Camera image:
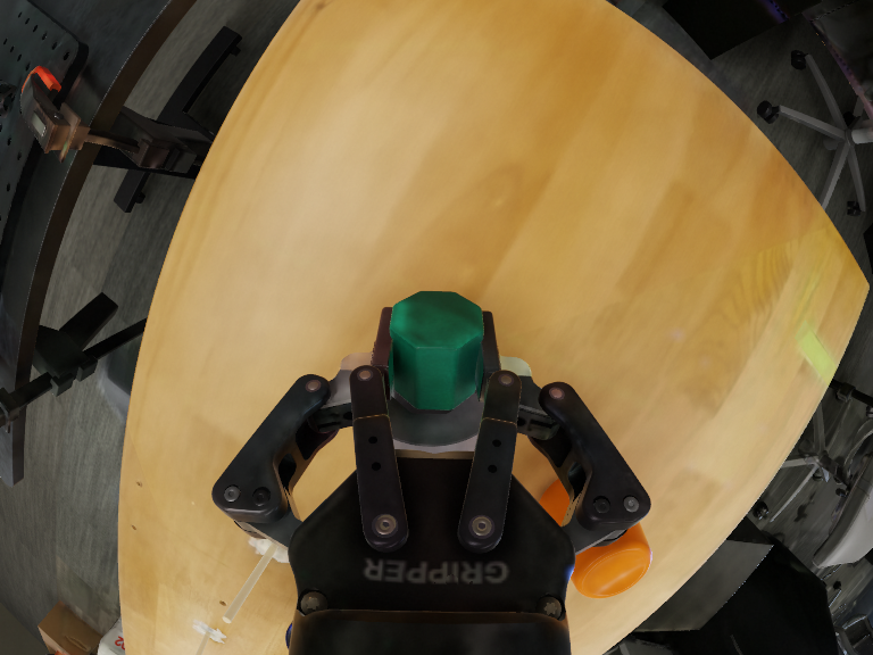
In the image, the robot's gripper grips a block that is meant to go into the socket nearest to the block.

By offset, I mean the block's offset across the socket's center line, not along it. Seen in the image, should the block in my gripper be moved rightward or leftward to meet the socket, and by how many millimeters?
Leftward, 2.1 mm

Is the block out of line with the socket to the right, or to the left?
right

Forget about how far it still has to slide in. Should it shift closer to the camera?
No
